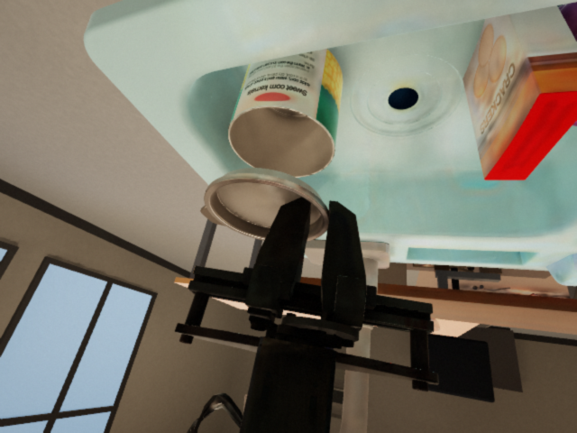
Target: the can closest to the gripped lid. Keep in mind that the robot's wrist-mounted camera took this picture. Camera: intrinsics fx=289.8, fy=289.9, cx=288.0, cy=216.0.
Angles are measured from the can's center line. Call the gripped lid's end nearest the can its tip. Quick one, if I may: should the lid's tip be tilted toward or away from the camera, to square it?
Toward

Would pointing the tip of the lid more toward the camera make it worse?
No
